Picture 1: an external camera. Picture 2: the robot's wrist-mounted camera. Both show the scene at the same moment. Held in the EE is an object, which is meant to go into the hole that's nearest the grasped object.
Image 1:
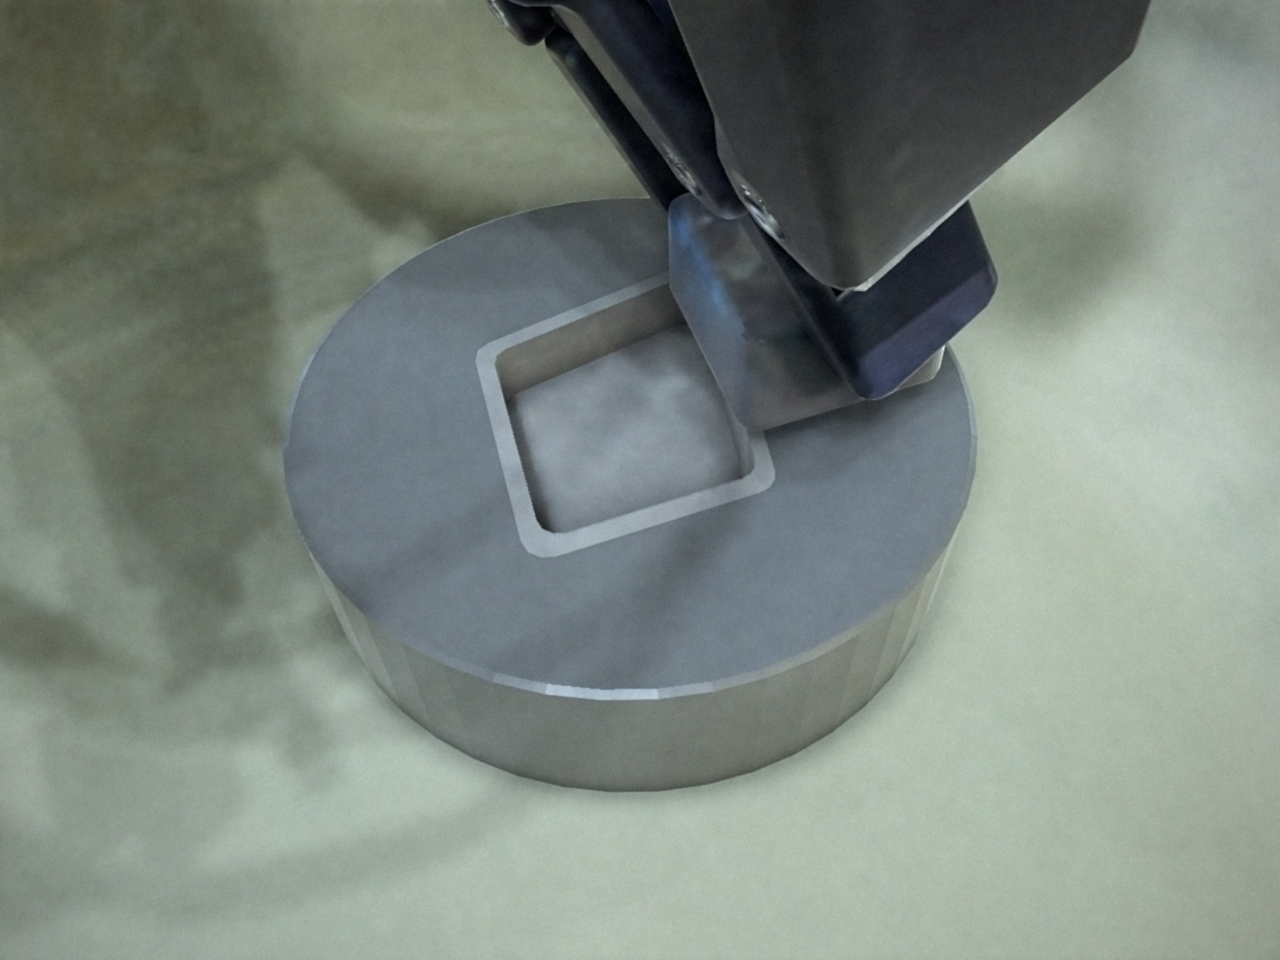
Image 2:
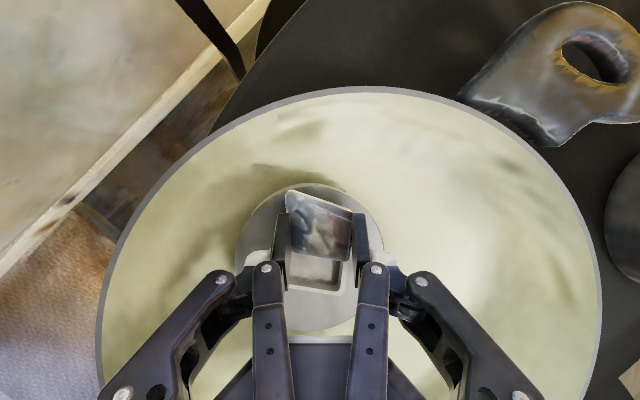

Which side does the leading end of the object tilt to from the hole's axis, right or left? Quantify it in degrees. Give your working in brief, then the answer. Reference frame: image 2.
Leading end at (317, 222)
10 mm back along its center line: (317, 225)
If it were straight, that would be at (318, 226)
The difference has a component of 0.9 px left
At about 1.71 px/mm, that's 0.9 / 1.71 = 0.5 mm
Its rear end leans asin(0.5 / 10) = 3° that way, so its leading end points right
Final answer: right, 3°
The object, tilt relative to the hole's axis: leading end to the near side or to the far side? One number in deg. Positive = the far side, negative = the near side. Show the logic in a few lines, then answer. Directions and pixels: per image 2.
If it were straight, the object would be seen about 13° from end-on
It's seen about 12° from end-on
Its rear end leans 13 - 12 = 1° to the near side, so its leading end points to the far side
Final answer: 1
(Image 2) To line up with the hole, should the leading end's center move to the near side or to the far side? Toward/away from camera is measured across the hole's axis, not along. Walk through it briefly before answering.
Image 2: leading end at (317, 222), hole at (311, 261)
Image 1: leading end at (803, 316), hole at (629, 391)
Let g be the gap along the axis, d the offset away from image 2's camera, and s the offset to the right in image 2
s ≈ 9.7 mm
In image 2 it looks -22.5 mm out along the axis: 0.34 g + 0.94 d - 0.07 s = -22.5
In image 1 it looks 9.9 mm out along the axis: 0.71 g - 0.45 d - 0.54 s = 9.9
Solving: g = 5.4 mm, d = -25.2 mm
Final answer: far side
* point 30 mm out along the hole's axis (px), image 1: (622, 214)
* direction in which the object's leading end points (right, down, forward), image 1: [0.04, 0.69, 0.72]
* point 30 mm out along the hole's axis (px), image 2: (314, 280)
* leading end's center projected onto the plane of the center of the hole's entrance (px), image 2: (316, 220)
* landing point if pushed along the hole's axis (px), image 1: (799, 345)
